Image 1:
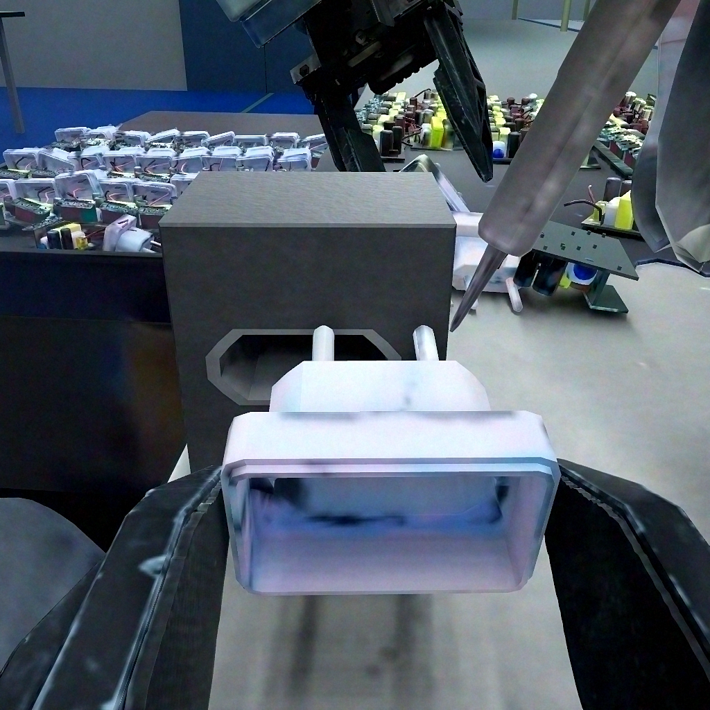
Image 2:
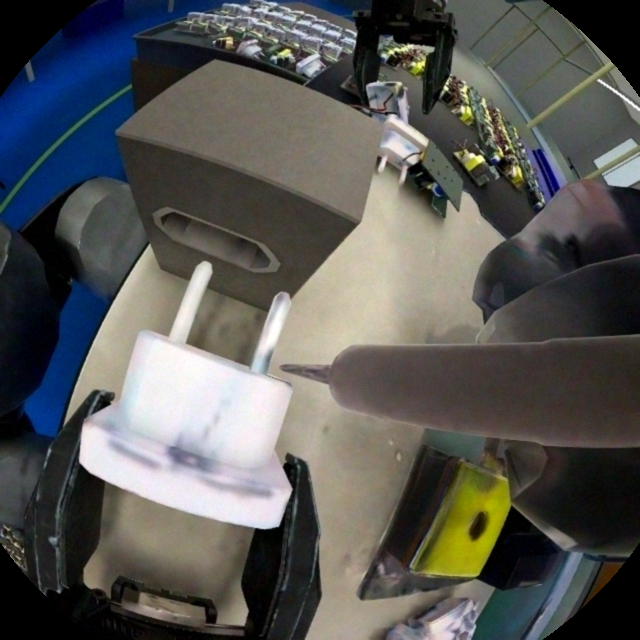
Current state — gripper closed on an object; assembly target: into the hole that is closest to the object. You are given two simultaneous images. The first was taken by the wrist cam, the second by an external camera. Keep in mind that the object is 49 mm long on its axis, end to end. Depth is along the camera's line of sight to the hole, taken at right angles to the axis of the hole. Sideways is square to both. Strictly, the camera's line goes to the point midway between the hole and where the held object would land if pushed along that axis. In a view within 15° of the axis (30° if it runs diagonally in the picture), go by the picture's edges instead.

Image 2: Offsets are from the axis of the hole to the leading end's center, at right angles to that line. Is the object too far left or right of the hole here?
right
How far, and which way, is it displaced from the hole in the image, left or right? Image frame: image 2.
12 mm right
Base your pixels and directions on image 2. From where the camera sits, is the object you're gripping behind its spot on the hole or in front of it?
In front
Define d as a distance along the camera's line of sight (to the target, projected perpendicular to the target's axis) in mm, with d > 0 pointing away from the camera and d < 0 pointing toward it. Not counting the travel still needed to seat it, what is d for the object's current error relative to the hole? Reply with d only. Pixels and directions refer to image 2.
-18
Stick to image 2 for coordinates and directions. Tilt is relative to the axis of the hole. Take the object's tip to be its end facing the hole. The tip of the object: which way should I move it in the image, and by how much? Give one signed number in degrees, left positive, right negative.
-2°
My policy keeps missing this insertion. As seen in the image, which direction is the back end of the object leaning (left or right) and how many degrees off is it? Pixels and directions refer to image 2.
Right, 2 degrees
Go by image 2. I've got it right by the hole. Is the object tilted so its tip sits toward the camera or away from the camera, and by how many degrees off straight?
Tip toward the camera, 9°
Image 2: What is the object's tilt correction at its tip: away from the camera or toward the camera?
The tip needs 9° away from the camera.
